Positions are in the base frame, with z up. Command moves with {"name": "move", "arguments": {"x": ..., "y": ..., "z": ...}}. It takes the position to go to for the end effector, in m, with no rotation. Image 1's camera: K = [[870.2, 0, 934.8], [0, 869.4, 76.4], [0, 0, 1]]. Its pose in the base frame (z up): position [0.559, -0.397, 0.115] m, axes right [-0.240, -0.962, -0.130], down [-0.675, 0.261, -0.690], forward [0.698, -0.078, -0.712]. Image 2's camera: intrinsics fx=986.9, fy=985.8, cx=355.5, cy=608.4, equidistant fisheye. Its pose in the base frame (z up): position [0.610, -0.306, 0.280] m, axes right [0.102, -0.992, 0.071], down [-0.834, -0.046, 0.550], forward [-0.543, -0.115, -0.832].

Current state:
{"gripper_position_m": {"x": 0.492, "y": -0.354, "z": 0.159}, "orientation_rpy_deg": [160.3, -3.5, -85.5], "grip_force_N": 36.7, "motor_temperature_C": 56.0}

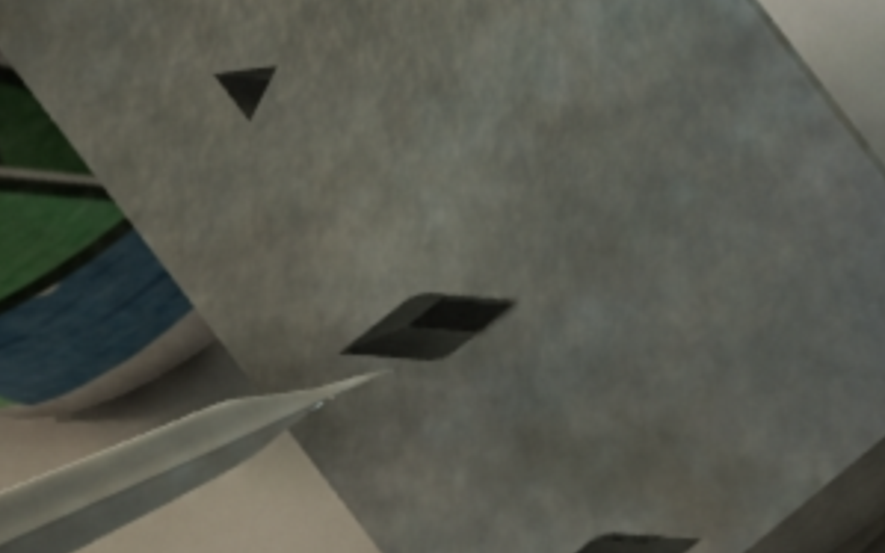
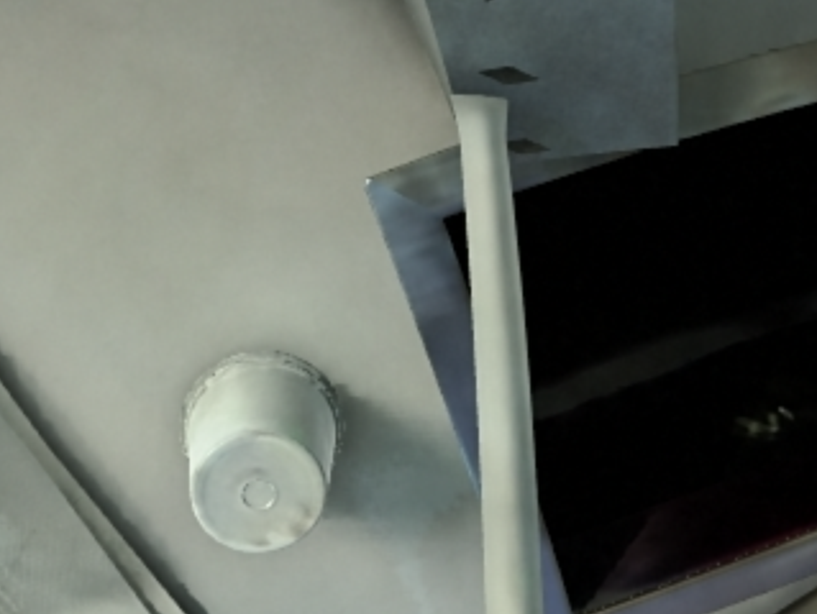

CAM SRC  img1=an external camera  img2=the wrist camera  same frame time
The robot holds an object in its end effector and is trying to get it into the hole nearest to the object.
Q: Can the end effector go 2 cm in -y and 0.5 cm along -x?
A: {"name": "move", "arguments": {"x": 0.487, "y": -0.374, "z": 0.159}}
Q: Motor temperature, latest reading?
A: 56.0 C
